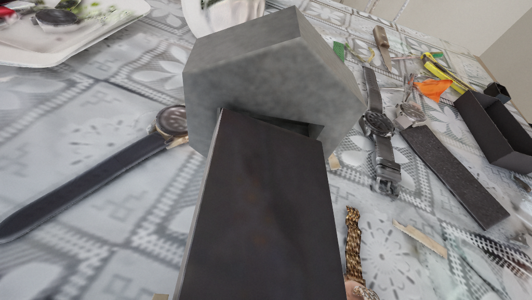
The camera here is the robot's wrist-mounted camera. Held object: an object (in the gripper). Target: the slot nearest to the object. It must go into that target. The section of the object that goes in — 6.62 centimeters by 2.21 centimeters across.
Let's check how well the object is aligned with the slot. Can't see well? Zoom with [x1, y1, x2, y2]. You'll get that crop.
[100, 0, 400, 300]
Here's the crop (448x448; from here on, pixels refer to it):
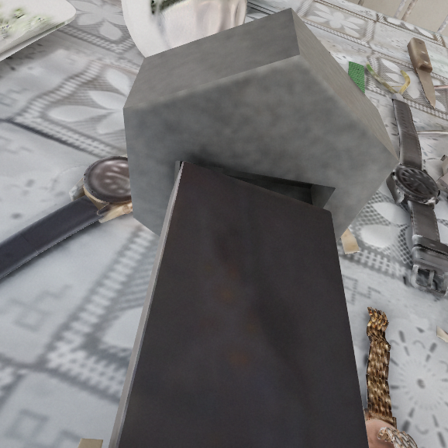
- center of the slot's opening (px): (252, 193)
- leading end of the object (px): (251, 202)
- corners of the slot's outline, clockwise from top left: (175, 160), (336, 187), (315, 220), (173, 199)
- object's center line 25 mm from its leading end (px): (249, 253)
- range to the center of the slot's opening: 14.0 cm
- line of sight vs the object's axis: 49°
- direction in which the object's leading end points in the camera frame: [0.05, -0.80, 0.60]

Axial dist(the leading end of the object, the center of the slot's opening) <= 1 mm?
no
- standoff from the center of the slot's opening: 0.52 cm
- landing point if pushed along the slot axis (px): (251, 194)
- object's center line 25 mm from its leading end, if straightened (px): (251, 252)

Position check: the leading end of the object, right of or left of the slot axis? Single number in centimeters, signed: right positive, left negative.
-0.03

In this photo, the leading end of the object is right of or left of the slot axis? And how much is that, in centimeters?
left, 0.03 cm

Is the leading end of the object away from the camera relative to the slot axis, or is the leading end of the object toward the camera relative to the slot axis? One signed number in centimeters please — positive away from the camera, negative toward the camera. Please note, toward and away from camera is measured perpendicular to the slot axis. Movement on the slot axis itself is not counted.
0.02

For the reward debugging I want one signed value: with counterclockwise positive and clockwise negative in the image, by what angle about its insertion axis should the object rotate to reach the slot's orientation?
11°

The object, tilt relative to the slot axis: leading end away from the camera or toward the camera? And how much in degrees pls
0°
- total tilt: 2°
